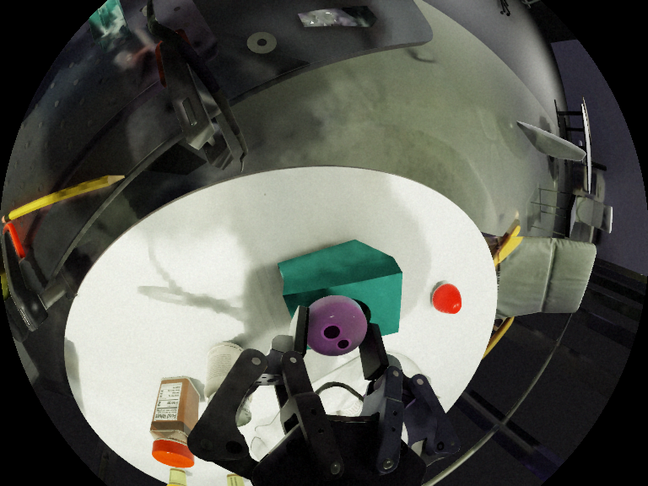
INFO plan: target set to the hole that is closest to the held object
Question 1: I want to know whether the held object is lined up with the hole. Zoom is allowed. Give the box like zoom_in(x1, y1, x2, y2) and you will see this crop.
zoom_in(250, 220, 420, 390)
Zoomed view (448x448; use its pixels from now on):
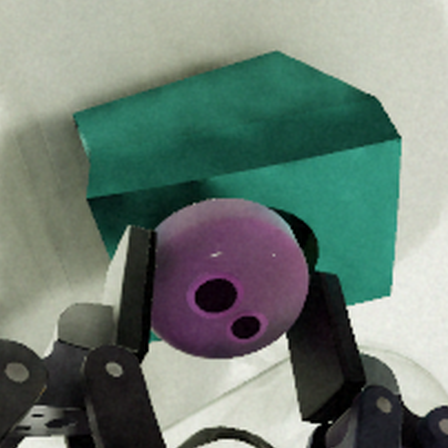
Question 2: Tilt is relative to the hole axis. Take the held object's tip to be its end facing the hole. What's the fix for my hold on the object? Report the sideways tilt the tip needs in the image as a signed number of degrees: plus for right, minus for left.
4.0°
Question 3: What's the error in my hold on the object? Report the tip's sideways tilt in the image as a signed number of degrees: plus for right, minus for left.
-4.0°
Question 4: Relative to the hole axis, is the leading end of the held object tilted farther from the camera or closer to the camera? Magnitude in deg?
13.7 degrees farther
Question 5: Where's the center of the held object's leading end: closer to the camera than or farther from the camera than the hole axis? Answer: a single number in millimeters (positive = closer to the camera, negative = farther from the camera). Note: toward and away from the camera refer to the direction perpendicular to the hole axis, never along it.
16.2
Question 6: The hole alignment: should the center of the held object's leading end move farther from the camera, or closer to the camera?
farther
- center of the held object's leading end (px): x=218, y=267
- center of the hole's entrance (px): x=238, y=265
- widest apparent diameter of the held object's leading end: 163 px
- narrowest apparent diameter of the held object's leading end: 130 px
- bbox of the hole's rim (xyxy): [157, 206, 318, 314]
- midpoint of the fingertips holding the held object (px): x=224, y=266
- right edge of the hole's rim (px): x=319, y=251
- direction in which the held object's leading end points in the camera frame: [-0.11, -0.25, 0.96]
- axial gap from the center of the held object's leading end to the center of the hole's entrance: 13.7 mm
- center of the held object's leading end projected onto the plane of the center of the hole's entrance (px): x=213, y=233
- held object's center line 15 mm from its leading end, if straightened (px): x=223, y=310
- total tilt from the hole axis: 14.2 degrees
